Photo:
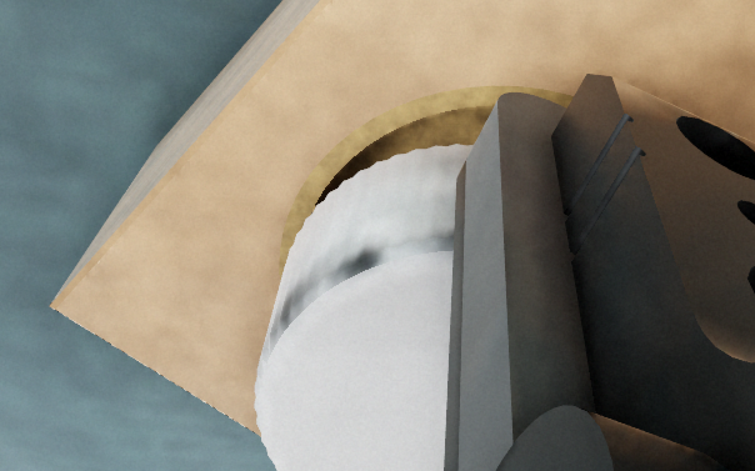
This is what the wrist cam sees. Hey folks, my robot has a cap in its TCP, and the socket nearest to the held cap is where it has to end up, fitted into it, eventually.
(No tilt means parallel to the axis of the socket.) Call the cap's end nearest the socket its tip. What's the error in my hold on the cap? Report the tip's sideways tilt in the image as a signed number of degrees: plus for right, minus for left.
-2°
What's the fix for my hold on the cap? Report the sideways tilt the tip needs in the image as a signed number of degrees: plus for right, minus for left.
2°
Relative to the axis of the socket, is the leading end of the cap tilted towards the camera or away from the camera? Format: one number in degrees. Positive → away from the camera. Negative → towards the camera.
0
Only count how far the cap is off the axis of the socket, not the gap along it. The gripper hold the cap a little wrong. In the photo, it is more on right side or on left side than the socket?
Left side
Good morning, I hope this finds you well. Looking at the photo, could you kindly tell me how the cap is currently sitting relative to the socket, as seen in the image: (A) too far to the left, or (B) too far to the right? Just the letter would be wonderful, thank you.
A
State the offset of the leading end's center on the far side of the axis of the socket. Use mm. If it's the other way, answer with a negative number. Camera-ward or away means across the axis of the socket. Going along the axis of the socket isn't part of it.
-2.1
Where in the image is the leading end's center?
[463, 294]
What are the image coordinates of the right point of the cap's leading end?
[639, 291]
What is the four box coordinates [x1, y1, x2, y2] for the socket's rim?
[299, 105, 694, 430]
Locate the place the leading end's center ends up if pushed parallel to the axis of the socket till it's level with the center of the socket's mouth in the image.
[464, 267]
